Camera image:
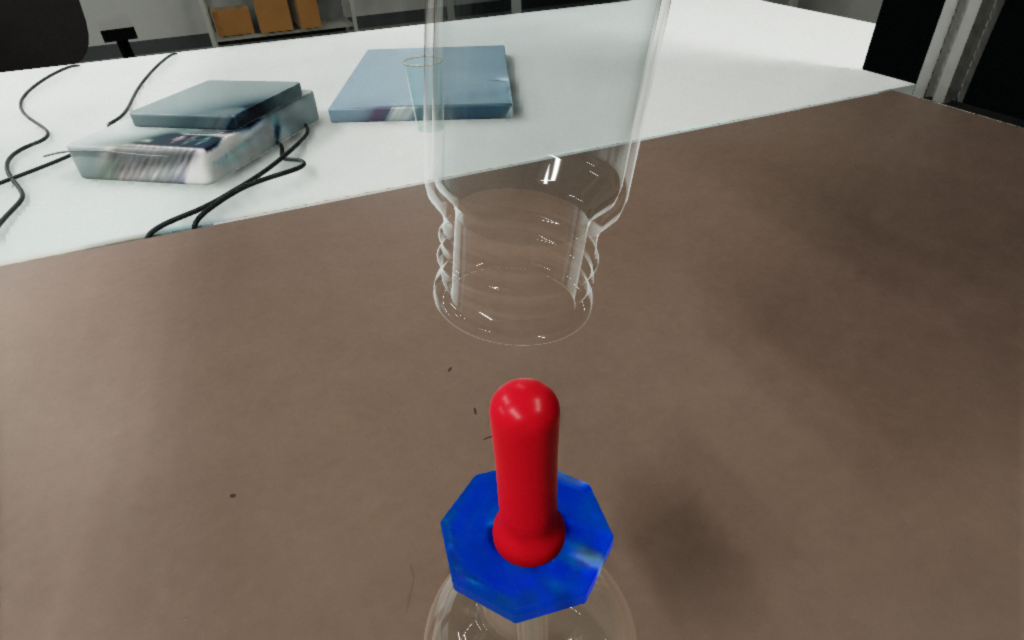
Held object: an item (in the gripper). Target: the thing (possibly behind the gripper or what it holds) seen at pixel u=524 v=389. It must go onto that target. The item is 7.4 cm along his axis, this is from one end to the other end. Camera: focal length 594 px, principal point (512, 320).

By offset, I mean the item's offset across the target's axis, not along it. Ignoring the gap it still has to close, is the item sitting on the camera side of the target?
Yes

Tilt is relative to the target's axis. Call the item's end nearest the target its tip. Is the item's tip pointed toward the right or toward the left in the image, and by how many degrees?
Toward the left, 8°

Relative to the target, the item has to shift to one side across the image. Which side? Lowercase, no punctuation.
right

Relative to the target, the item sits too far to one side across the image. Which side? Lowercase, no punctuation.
left

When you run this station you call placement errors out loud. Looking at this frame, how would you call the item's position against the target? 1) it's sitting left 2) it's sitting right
1

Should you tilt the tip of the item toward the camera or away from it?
away
